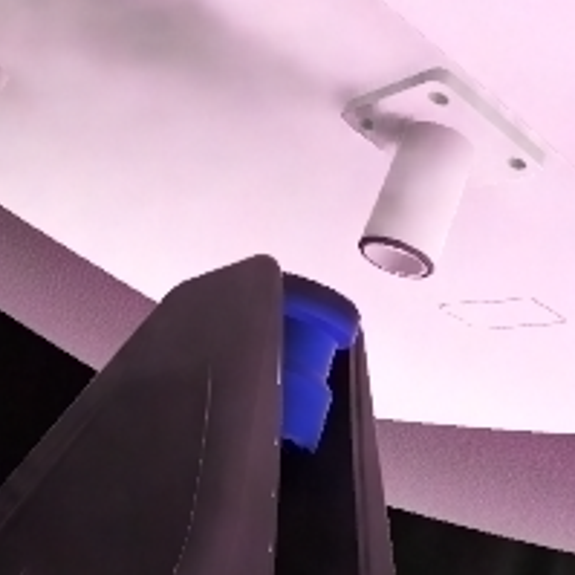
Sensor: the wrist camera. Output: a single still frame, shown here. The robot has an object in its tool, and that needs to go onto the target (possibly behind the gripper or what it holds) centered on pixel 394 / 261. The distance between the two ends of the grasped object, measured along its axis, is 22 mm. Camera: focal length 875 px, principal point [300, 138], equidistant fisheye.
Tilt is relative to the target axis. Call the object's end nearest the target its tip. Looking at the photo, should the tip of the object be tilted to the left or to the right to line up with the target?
To the right.
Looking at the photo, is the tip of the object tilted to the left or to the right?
To the left.
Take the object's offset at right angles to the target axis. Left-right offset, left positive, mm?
8 mm
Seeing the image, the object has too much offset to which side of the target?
The left
